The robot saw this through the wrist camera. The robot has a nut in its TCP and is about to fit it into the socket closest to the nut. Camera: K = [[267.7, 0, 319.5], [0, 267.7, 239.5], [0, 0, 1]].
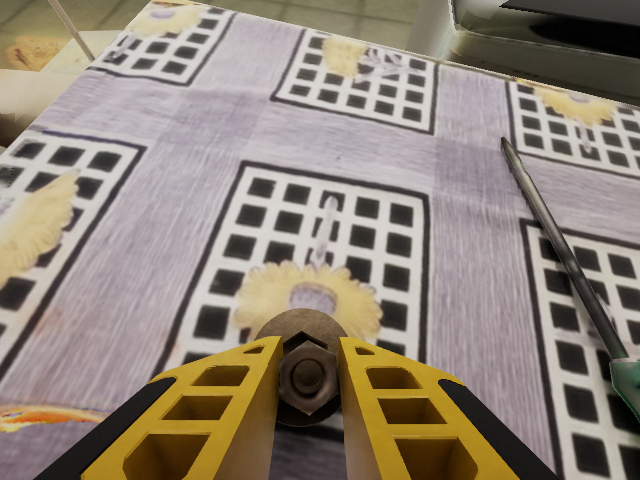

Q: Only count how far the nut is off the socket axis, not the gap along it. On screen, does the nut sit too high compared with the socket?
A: No

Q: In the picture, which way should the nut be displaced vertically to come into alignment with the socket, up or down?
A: Up

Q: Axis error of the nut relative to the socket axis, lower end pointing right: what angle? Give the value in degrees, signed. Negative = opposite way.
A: 2

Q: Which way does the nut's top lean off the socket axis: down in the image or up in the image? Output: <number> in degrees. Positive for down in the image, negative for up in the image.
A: 7

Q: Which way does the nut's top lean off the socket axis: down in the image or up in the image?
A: down

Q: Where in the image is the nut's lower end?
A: (308, 371)

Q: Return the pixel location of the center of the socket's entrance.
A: (302, 362)

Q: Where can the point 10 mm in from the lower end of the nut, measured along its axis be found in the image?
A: (308, 375)

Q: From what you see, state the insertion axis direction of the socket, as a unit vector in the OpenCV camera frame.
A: [-0.06, 0.43, 0.90]

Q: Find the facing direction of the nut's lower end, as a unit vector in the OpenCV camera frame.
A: [-0.02, 0.32, 0.95]

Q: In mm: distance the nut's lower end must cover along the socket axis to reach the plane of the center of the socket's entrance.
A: Hard to tell from nearly end-on: about 0 to 9 mm. A side view would help.

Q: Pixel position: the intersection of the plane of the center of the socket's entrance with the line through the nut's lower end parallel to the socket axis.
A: (308, 371)

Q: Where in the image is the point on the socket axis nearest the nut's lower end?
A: (302, 362)

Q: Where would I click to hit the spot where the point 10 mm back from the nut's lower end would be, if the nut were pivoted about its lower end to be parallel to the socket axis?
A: (309, 371)
